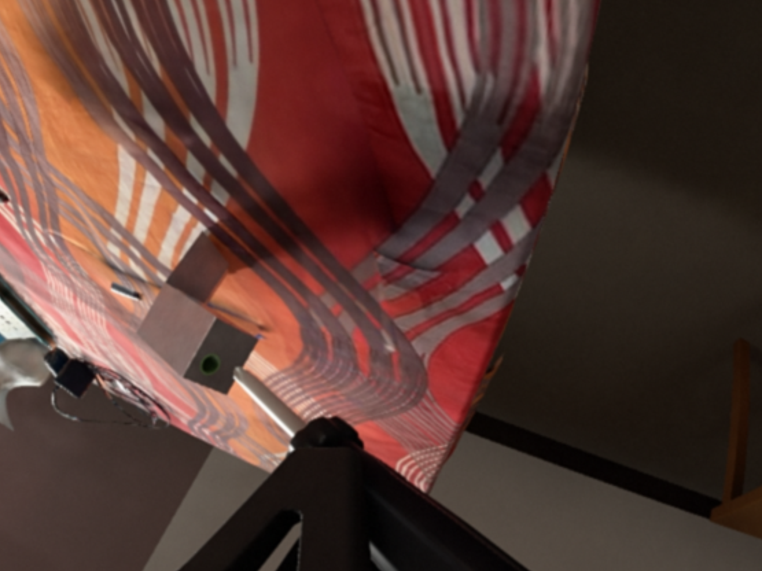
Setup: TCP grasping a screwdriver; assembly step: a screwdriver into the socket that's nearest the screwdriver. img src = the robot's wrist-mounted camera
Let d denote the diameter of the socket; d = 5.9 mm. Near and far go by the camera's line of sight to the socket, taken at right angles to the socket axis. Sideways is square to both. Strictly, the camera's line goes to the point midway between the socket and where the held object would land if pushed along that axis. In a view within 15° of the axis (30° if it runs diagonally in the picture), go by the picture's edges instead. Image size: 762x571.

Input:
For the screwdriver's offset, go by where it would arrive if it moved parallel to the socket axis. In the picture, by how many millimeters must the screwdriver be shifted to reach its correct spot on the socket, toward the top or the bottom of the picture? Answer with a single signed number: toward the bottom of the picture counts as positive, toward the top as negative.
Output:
+3.8 mm
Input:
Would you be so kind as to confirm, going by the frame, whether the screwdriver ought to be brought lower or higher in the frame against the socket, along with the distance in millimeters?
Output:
Lower, 3.8 mm
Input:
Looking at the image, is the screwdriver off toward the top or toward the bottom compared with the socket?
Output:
It's off toward the top of the image.
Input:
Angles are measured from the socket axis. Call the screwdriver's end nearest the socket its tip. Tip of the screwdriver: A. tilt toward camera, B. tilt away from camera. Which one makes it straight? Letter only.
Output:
A
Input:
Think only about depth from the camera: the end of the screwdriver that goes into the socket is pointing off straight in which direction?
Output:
Away from the camera
